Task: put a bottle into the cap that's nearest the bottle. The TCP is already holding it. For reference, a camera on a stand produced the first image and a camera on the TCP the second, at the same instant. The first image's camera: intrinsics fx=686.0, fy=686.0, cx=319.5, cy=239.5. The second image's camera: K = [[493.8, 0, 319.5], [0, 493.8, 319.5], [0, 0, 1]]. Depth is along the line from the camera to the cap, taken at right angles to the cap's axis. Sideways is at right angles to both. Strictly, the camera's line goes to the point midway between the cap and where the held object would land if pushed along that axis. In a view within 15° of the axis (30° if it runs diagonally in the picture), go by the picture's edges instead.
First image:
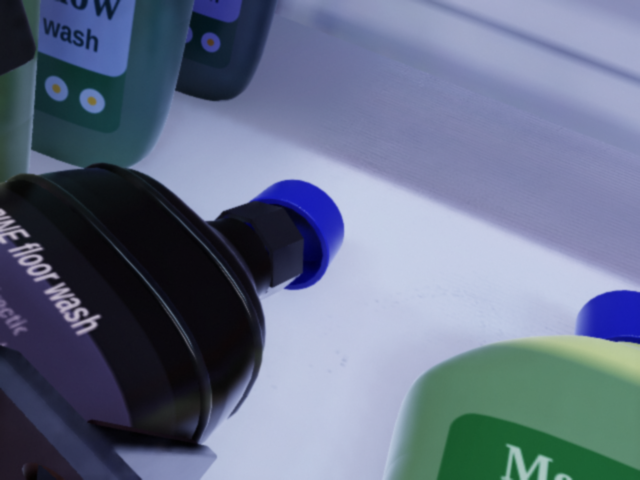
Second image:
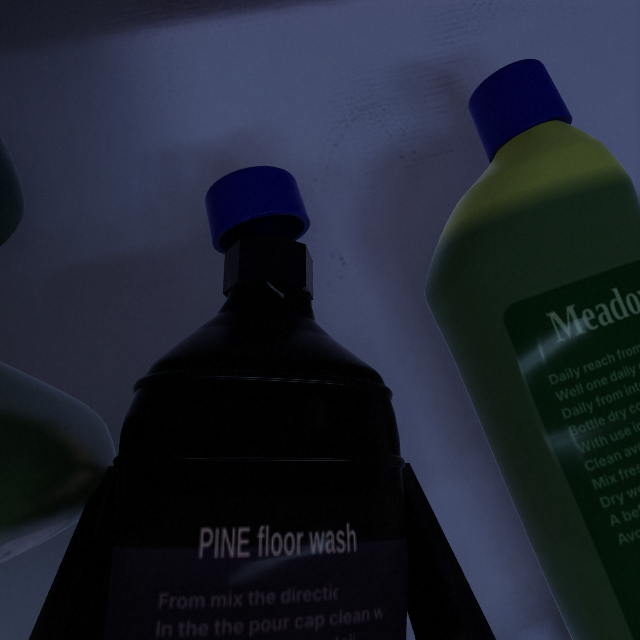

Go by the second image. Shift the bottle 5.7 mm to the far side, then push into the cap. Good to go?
Not yet. Swing the bottle's rear end 15° right and 9° to the far side, pivoting on its leading end. Then make that move, and push it straight in.
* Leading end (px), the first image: (268, 245)
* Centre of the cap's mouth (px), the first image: (279, 245)
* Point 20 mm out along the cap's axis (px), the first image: (249, 278)
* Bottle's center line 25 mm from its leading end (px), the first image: (208, 270)
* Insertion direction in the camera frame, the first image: [0.39, -0.47, 0.79]
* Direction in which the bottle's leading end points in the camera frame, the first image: [0.59, -0.26, 0.77]
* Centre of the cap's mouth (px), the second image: (262, 235)
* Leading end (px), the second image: (269, 256)
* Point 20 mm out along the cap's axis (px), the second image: (277, 293)
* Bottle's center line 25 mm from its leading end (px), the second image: (267, 332)
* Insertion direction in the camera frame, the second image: [-0.26, -0.94, 0.20]
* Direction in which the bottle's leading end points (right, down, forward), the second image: [-0.01, -0.94, 0.35]
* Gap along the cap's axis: 9.5 mm
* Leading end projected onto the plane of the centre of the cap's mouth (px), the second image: (262, 228)
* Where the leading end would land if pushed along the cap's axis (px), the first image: (282, 230)
